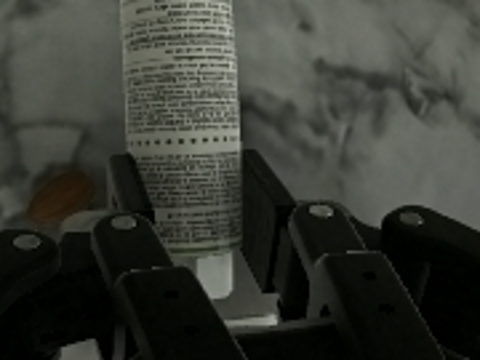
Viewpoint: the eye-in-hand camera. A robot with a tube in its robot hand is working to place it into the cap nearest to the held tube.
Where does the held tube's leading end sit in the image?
x=187, y=292
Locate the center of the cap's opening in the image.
x=224, y=318
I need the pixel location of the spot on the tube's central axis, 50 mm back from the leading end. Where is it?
x=182, y=97
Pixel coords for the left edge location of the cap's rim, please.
x=175, y=322
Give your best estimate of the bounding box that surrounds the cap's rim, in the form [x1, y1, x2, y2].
[176, 313, 271, 323]
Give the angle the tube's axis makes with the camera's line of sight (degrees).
77°
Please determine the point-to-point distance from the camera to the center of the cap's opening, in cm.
17.7 cm
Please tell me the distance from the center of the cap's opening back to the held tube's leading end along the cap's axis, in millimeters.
7.7 mm
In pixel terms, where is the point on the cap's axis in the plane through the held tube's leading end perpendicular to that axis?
x=222, y=289
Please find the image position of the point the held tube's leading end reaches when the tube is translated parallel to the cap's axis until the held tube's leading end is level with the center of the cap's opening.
x=189, y=321
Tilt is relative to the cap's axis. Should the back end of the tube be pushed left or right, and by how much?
Left, 3°
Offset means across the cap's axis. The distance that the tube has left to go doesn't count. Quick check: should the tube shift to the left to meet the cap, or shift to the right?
It should shift to the right.
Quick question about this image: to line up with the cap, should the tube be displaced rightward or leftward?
It should be displaced rightward.
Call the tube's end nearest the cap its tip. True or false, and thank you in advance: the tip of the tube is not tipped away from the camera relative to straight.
False
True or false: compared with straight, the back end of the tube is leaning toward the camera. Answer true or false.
true
